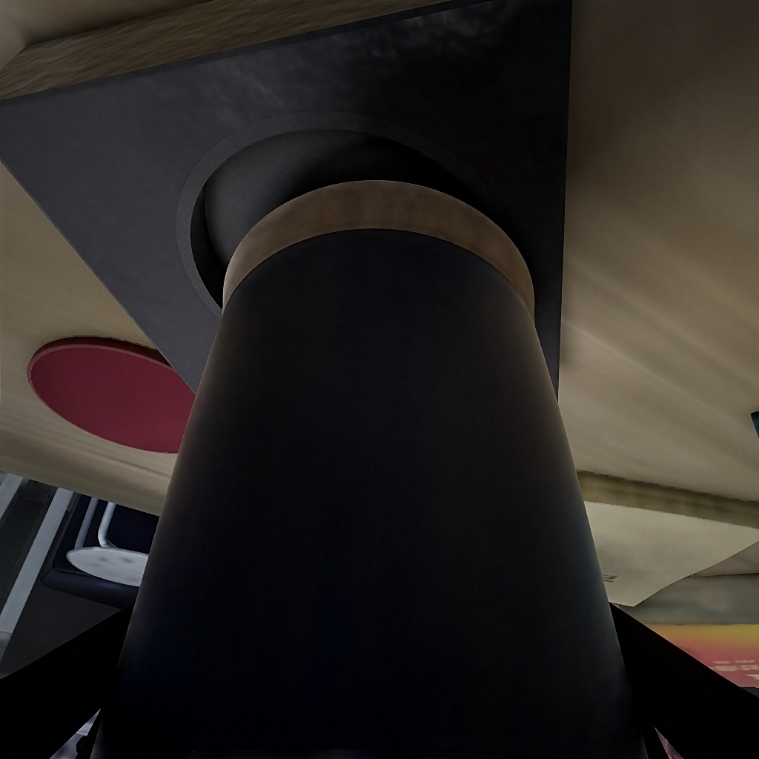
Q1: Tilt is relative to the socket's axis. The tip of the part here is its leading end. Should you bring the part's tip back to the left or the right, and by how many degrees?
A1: The right, 4°

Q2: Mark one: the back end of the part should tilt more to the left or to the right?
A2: left

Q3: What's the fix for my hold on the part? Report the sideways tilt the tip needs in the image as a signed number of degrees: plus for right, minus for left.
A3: 4°

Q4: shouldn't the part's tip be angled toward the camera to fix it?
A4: yes

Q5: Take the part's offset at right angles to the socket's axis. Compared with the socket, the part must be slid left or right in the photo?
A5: Left

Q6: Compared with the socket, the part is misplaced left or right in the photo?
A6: Right

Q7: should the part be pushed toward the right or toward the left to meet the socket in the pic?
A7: toward the left

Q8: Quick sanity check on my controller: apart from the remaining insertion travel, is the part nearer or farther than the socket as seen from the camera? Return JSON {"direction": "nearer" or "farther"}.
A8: {"direction": "farther"}

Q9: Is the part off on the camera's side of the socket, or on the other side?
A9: the other side
